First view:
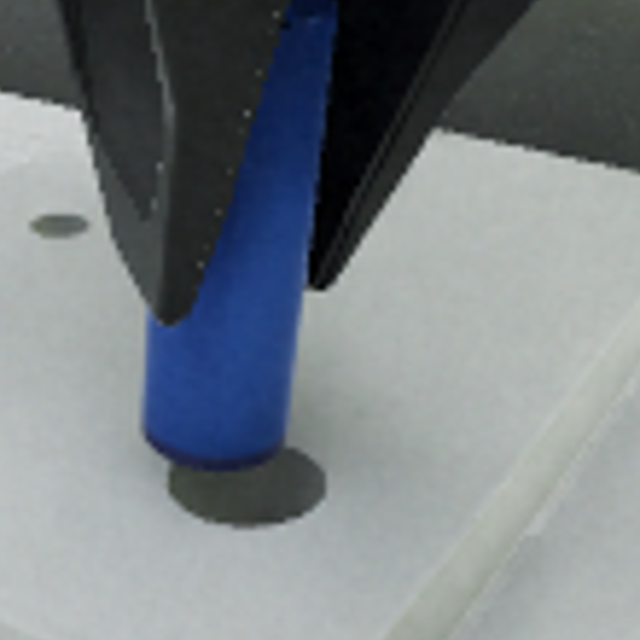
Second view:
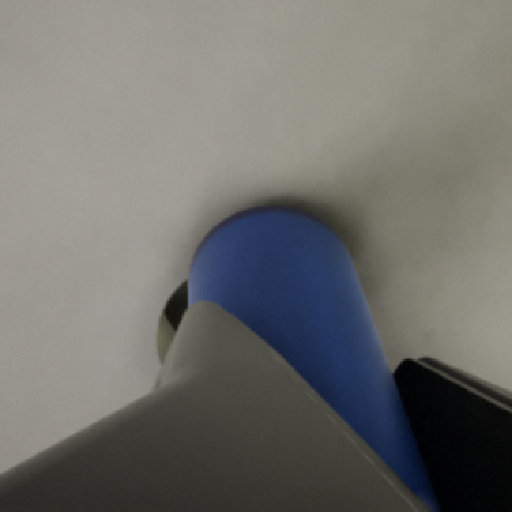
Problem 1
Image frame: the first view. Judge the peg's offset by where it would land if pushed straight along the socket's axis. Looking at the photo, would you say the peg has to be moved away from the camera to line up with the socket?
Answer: No
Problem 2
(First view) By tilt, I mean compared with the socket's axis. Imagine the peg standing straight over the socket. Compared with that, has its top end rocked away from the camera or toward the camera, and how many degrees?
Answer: Toward the camera, 3.6 degrees.
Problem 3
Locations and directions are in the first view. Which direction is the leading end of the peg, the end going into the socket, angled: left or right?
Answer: left
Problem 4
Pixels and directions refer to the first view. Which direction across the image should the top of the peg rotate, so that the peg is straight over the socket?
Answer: Left
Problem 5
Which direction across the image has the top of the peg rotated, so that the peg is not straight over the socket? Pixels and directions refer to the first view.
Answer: Right
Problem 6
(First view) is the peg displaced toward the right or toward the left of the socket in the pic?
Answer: toward the left
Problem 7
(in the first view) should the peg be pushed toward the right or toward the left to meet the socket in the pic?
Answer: toward the right
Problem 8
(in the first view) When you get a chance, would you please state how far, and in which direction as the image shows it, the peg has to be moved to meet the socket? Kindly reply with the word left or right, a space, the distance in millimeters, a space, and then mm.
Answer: right 3.6 mm
